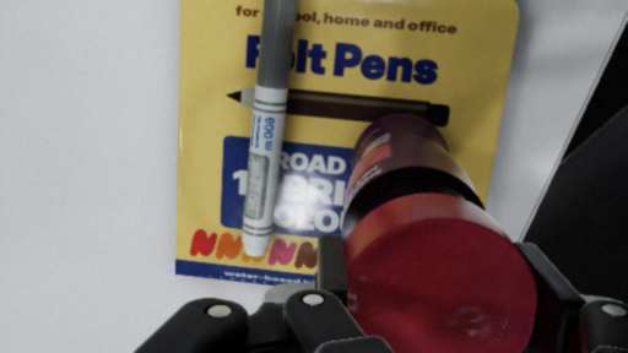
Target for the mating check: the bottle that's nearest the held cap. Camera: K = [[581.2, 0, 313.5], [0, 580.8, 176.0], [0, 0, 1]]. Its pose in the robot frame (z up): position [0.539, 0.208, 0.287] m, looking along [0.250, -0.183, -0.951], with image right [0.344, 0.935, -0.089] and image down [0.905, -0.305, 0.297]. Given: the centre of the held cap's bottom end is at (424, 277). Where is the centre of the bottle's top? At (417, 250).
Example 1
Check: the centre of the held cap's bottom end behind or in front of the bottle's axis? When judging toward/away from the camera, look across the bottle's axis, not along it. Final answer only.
in front
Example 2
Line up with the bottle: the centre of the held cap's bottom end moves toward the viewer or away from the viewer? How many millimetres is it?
3 mm away
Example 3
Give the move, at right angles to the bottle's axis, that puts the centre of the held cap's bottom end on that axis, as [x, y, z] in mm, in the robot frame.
[3.2, -1.0, 0.0]
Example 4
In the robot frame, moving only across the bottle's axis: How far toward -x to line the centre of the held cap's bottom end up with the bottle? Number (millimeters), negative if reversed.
-3
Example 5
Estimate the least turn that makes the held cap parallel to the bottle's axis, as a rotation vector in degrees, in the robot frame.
[4, 0, 0]
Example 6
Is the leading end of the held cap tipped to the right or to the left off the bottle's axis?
left
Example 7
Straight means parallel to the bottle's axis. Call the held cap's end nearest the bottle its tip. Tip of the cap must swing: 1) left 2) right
2
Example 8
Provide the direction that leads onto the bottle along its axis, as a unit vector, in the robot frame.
[0.00, 0.00, -1.00]
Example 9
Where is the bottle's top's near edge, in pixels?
(405, 189)
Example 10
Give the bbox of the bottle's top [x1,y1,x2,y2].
[351, 189, 484, 309]
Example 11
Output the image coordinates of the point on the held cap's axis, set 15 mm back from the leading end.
(434, 303)
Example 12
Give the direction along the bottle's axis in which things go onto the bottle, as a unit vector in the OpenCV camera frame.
[0.09, -0.30, 0.95]
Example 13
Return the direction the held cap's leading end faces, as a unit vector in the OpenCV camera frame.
[0.03, -0.27, 0.96]
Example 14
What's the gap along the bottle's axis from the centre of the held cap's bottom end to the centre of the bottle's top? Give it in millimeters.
25 mm
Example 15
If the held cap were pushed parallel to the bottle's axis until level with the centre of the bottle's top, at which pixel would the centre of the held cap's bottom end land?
(417, 241)
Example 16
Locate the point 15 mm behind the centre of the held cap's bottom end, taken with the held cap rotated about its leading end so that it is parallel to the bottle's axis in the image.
(430, 305)
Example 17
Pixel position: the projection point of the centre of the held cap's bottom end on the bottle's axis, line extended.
(424, 288)
